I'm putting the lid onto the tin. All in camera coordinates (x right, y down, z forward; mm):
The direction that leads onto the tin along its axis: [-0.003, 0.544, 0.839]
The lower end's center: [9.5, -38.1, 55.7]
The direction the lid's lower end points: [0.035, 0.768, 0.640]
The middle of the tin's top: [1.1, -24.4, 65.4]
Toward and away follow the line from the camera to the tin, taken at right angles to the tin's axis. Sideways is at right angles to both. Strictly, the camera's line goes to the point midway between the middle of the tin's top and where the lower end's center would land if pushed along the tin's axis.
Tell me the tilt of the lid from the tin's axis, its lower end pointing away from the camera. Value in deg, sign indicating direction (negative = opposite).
-17

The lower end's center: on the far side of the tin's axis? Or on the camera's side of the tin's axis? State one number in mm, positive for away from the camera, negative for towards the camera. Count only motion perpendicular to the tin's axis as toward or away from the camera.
7.0

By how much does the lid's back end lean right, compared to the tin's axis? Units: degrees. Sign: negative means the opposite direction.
-4

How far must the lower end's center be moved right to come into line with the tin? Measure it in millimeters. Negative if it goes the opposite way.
-7.7
